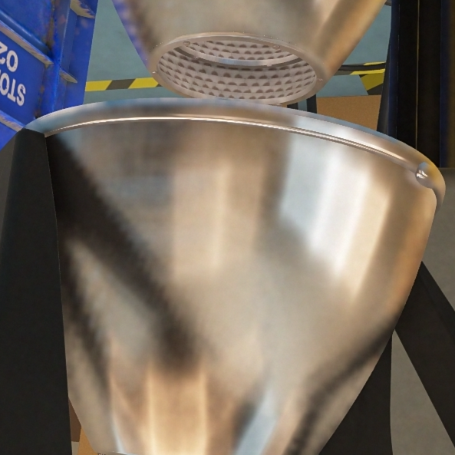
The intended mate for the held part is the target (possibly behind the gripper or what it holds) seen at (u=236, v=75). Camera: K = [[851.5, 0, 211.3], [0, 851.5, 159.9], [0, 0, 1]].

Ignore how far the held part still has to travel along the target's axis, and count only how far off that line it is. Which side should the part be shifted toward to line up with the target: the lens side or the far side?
the far side
